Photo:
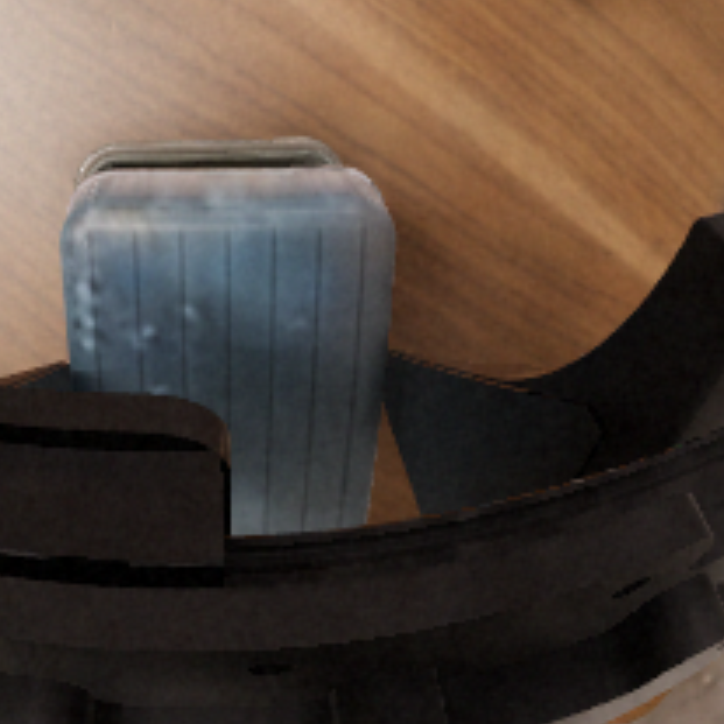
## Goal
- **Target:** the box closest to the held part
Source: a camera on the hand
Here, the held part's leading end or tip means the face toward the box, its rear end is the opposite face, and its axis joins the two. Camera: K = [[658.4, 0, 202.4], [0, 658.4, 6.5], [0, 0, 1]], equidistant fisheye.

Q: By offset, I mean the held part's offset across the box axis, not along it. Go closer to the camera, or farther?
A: Closer.
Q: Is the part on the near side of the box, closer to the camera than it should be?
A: No
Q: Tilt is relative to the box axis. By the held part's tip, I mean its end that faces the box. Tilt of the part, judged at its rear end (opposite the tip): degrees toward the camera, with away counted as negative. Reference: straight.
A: -9°
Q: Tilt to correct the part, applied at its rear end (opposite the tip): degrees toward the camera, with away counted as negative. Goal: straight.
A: 9°
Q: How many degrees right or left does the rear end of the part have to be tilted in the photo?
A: 8° right.
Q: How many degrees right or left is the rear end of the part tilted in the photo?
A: 8° left.
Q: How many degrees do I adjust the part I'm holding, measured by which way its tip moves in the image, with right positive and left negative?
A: -8°
